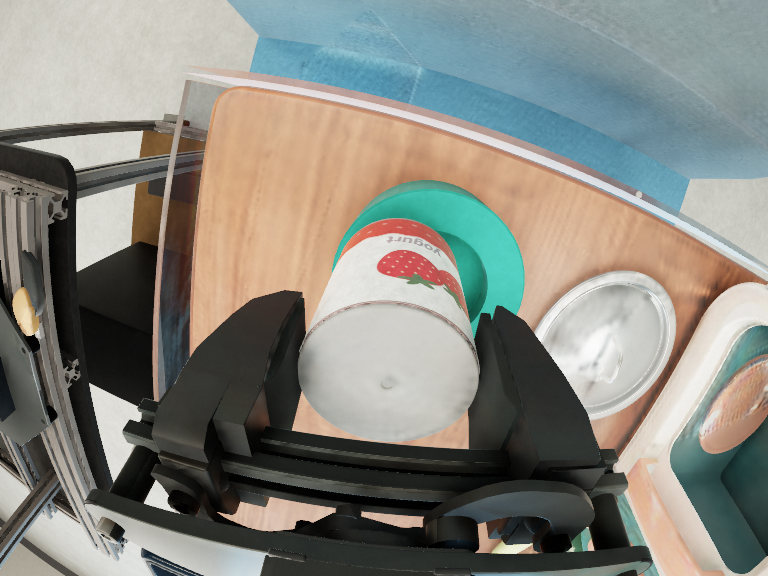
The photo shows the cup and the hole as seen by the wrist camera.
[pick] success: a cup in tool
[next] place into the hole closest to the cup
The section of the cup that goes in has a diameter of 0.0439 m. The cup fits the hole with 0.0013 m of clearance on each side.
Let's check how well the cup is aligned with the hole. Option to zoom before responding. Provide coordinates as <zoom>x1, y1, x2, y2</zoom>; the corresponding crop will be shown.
<zoom>190, 100, 500, 410</zoom>
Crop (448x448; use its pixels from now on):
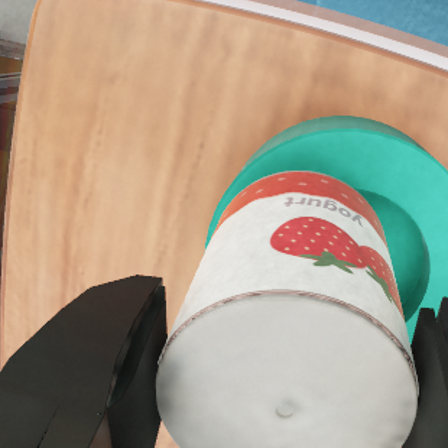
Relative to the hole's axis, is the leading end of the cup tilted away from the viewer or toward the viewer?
toward
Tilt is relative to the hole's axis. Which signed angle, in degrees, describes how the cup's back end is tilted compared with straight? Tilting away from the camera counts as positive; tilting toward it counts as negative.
+7°
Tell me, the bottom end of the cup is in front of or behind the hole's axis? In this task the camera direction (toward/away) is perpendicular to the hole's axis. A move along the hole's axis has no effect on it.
in front
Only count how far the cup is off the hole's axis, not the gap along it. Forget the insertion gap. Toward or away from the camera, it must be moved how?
Away from the camera
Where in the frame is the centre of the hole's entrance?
(345, 272)
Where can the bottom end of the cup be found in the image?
(300, 250)
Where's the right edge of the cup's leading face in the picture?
(384, 250)
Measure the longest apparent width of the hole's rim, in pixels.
171
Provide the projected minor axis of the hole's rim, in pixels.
159
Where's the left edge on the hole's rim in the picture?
(259, 272)
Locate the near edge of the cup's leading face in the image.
(298, 169)
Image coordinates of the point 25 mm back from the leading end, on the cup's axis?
(295, 301)
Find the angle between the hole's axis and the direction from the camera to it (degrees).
22
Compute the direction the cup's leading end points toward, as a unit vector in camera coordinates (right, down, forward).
[0.07, -0.47, 0.88]
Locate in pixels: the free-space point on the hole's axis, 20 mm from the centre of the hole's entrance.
(348, 303)
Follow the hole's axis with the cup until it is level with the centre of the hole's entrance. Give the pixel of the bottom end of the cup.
(300, 243)
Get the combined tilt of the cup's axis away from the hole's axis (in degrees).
7
